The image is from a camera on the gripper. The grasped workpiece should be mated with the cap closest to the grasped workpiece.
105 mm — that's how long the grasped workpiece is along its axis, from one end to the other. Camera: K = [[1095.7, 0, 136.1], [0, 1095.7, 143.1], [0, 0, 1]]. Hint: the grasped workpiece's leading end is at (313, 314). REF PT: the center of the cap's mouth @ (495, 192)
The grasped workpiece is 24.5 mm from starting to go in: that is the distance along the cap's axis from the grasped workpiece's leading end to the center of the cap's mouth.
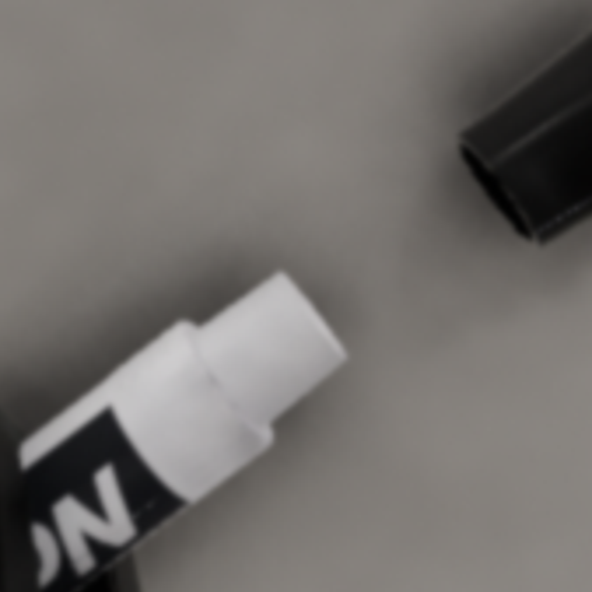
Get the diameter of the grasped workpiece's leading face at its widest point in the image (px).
111 px

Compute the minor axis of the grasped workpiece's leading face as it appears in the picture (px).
9 px

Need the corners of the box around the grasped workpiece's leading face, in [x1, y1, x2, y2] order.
[279, 271, 347, 359]

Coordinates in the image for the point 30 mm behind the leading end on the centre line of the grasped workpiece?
(105, 472)

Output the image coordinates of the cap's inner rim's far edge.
(489, 196)

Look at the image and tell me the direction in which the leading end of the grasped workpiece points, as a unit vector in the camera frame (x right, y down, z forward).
[0.78, -0.62, -0.11]

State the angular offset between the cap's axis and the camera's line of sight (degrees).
82.1°

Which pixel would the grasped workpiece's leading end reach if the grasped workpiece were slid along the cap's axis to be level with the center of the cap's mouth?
(499, 191)

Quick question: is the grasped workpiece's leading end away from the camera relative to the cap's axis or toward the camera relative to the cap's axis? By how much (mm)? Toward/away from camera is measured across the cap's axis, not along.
Hard to tell from this view: somewhere between 7 mm toward and 6 mm away. A closer look or another angle would help.

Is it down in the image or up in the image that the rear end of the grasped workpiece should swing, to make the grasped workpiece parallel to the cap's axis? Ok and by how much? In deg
Up, 3.6°

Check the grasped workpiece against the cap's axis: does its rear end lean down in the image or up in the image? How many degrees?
Down, 3.6°

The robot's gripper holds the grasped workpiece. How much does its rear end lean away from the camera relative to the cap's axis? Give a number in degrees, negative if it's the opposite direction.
+1.5
